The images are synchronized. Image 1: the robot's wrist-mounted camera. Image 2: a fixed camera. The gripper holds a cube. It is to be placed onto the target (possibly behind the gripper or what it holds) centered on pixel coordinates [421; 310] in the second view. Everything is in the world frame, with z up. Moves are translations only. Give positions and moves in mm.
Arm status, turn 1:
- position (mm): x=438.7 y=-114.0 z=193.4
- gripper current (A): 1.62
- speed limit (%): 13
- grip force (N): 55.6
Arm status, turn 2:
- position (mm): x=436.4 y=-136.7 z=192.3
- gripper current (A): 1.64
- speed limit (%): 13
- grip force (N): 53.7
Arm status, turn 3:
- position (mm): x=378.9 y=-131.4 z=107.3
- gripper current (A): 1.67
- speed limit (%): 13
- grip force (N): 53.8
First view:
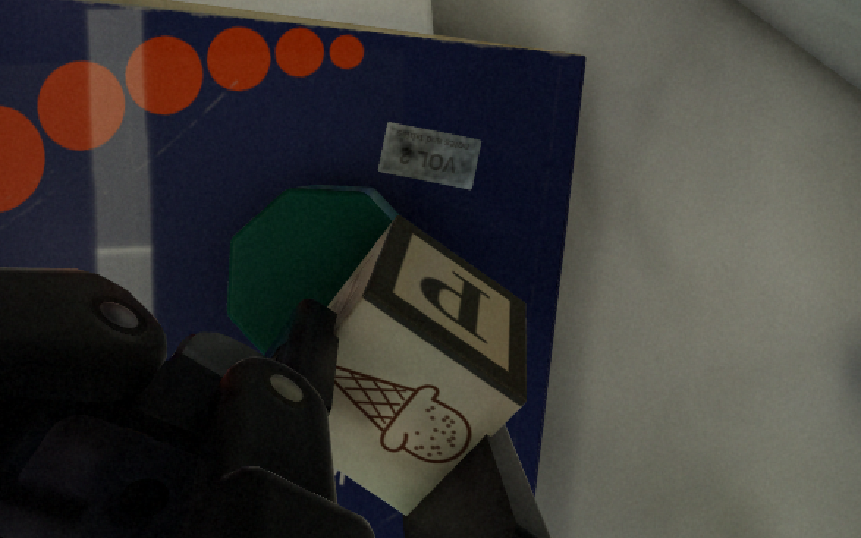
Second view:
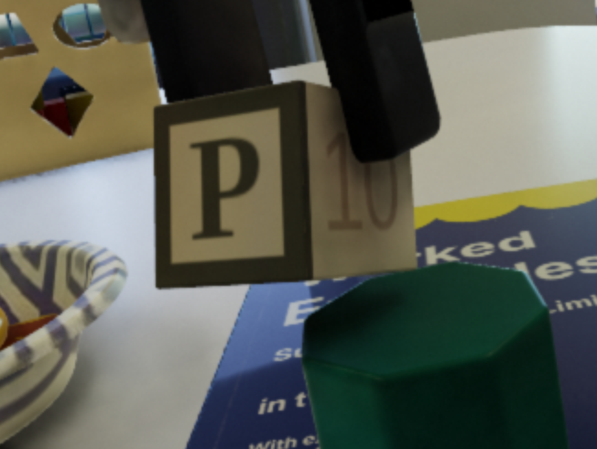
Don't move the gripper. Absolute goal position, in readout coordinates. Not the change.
x=378.9 y=-131.4 z=107.3
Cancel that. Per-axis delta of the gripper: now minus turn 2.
x=-57.5 y=5.3 z=-85.0
